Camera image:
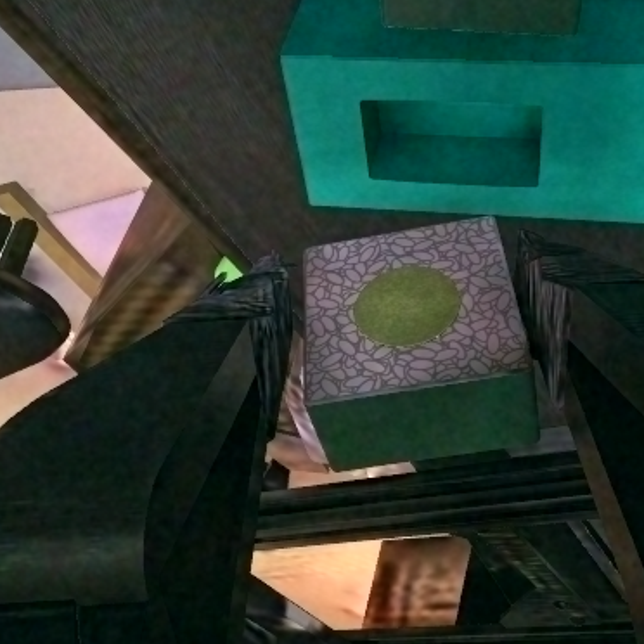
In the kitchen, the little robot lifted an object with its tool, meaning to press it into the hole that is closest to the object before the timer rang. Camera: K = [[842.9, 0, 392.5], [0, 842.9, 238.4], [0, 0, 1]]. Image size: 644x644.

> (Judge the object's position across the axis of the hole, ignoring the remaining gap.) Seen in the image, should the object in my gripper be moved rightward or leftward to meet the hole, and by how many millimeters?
Rightward, 4.8 mm
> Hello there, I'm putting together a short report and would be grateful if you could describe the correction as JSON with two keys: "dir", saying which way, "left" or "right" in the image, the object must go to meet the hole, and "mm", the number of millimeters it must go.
{"dir": "right", "mm": 4.8}
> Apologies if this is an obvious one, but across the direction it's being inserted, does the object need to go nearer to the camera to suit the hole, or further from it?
nearer
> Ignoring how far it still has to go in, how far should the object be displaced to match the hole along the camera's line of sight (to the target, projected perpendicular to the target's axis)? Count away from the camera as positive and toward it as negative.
-3.0 mm
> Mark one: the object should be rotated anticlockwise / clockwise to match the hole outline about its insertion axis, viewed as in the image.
clockwise
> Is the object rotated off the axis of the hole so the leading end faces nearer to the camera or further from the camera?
Further
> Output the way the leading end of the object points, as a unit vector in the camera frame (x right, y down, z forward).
[-0.07, -0.69, 0.72]
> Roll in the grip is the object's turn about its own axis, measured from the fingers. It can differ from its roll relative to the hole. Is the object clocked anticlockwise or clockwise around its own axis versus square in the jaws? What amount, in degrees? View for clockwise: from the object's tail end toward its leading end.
Anticlockwise, 8 deg
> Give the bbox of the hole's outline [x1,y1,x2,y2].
[358, 98, 544, 188]
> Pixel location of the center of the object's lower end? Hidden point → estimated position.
[406, 267]
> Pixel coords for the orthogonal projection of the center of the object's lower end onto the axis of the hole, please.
[432, 261]
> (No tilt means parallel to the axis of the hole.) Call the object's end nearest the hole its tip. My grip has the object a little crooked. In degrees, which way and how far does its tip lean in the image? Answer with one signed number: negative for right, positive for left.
12°
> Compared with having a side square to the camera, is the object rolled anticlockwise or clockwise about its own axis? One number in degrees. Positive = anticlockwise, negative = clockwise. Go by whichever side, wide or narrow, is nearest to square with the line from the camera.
5
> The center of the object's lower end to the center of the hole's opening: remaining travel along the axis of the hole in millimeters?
34.6 mm
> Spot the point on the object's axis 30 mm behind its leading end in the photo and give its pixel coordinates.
[421, 391]
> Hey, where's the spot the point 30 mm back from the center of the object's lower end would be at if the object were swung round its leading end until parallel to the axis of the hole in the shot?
[382, 397]
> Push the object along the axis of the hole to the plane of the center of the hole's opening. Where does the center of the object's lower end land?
[428, 151]
